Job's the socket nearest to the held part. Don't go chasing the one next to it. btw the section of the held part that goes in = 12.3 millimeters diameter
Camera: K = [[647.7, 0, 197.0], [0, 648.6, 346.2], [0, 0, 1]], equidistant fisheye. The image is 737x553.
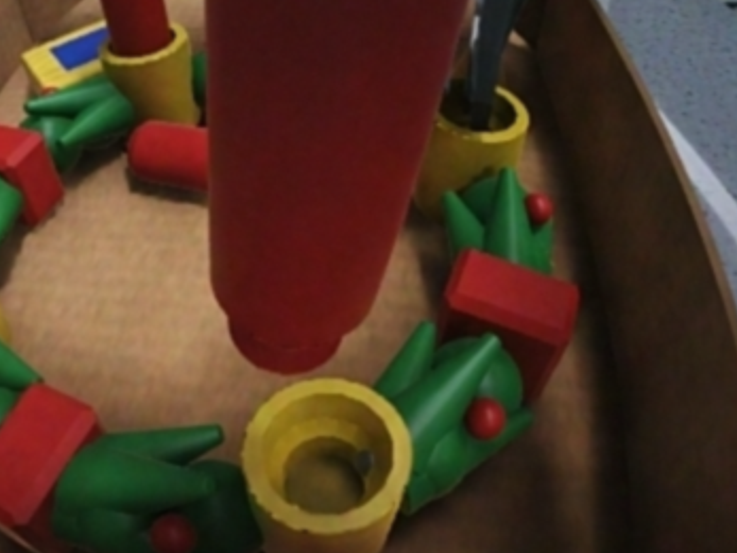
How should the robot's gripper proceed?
Tilt the held part's top 7 deg to the left and 4 deg away from the viewer, pivoting on its leading end. Shift the held part 5.2 mm to the right and 2.4 mm toward the viewer. Then slide it straight in.
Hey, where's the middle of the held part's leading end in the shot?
(284,330)
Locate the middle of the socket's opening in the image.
(327,451)
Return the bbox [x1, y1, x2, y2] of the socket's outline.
[260, 393, 393, 514]
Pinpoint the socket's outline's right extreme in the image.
(393,451)
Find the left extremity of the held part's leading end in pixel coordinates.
(228,327)
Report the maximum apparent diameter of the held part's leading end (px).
113
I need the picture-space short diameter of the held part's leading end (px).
95
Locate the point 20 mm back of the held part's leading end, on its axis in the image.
(305,202)
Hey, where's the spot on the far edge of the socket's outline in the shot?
(326,392)
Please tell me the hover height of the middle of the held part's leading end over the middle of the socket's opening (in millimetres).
25.2
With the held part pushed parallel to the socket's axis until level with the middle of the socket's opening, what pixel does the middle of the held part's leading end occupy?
(290,435)
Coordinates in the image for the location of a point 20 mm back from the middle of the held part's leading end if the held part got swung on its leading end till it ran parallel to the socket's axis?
(275,191)
